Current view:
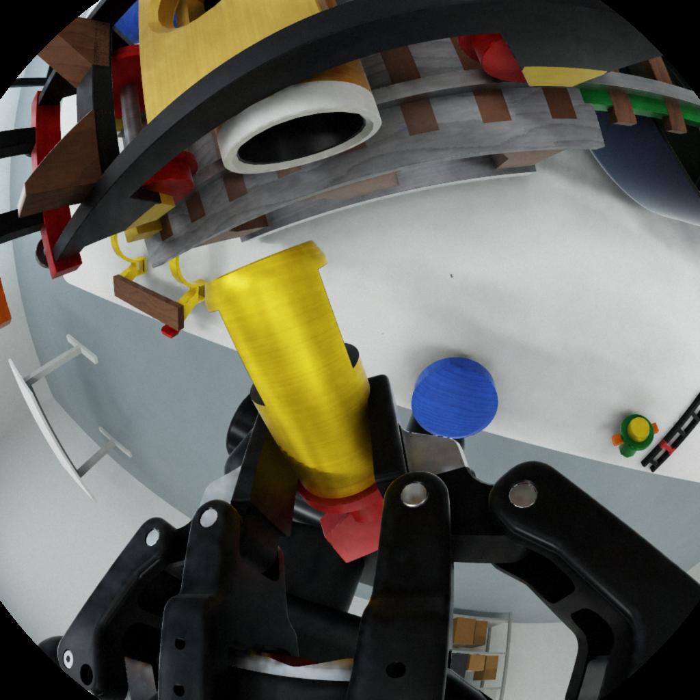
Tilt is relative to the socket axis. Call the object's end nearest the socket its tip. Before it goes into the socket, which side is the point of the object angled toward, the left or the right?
It's angled toward the left.
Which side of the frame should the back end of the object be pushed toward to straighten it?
Left
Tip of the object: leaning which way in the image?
Left
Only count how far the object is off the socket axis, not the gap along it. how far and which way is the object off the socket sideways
18.9 mm left
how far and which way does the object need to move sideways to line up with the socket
18.9 mm right
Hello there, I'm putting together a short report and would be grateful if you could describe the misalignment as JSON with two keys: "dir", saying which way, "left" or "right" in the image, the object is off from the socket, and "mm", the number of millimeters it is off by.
{"dir": "left", "mm": 18.9}
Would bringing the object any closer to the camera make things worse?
Yes
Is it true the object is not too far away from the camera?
Yes
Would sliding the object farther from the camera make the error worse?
No
